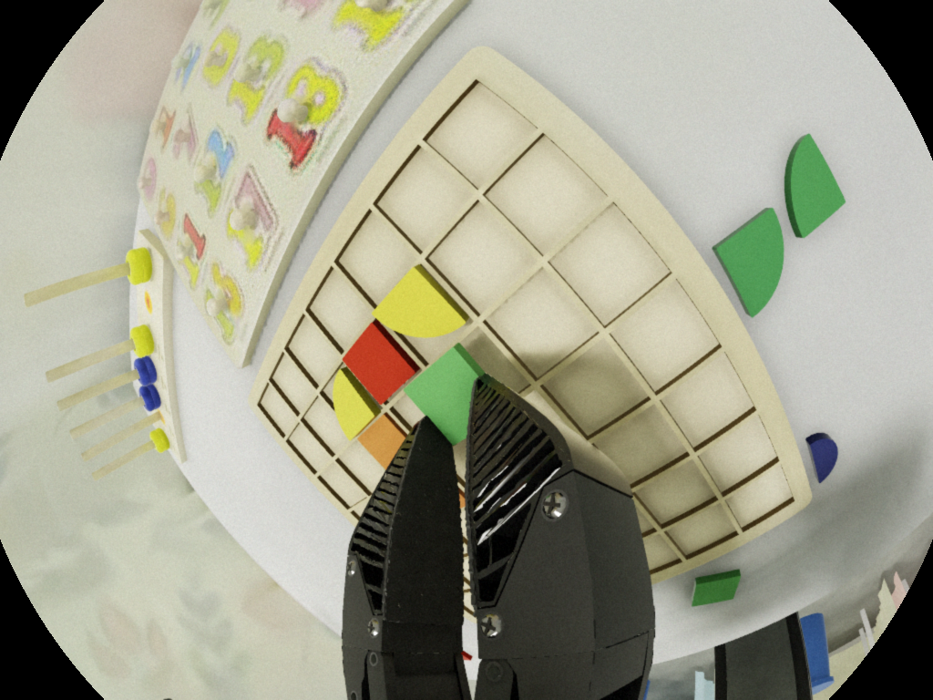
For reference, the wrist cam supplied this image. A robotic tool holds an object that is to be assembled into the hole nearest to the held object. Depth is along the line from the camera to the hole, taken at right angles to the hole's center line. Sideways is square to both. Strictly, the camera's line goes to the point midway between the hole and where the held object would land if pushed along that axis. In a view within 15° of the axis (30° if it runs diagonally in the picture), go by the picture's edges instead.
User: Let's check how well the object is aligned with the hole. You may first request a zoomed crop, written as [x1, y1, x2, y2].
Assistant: [400, 270, 590, 460]
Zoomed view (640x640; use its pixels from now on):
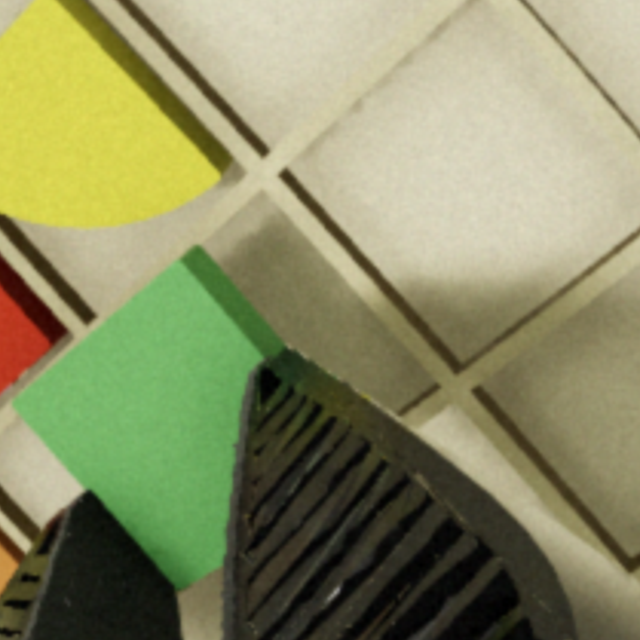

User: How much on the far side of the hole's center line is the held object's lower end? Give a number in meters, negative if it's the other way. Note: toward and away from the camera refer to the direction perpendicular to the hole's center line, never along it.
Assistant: 0.0024

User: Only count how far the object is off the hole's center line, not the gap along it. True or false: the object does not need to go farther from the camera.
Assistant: True

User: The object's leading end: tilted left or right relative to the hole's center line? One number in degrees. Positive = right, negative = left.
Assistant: 0

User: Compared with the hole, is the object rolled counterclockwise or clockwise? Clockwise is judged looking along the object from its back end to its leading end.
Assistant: clockwise
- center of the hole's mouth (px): (262, 363)
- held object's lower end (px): (195, 417)
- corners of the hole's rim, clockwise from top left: (97, 339), (262, 186), (443, 388), (261, 518)
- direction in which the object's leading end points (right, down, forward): [0.34, -0.33, 0.88]
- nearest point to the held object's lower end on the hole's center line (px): (222, 413)
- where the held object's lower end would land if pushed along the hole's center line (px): (237, 367)
